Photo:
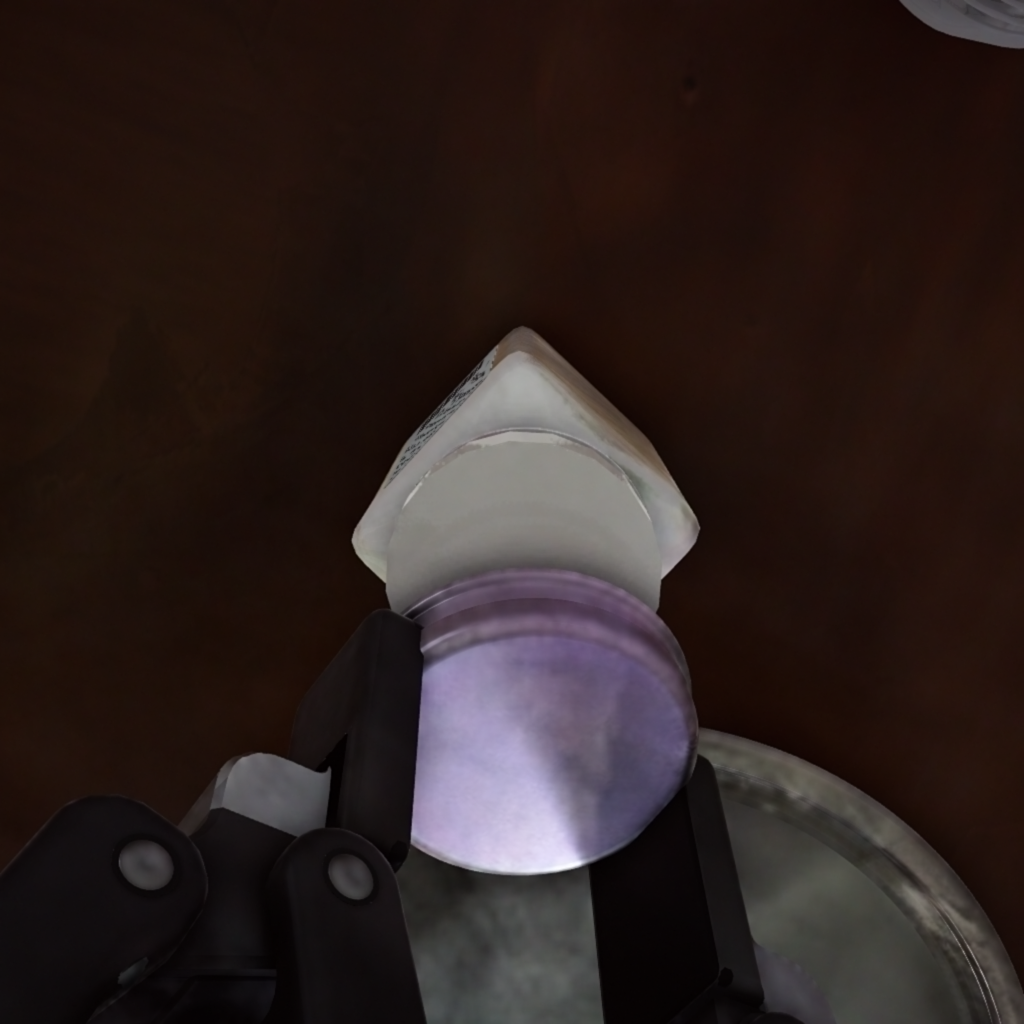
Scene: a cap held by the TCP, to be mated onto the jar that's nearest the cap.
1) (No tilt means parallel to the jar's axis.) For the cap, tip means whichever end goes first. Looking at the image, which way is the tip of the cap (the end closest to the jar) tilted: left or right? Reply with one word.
left
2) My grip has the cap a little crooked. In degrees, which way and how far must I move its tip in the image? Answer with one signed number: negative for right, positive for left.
-6°
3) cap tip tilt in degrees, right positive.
-6
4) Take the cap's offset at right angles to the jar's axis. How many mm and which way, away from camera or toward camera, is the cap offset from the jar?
14.0 mm away from the camera.
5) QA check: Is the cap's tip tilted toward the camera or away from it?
The tip is tilted 18° toward the camera.
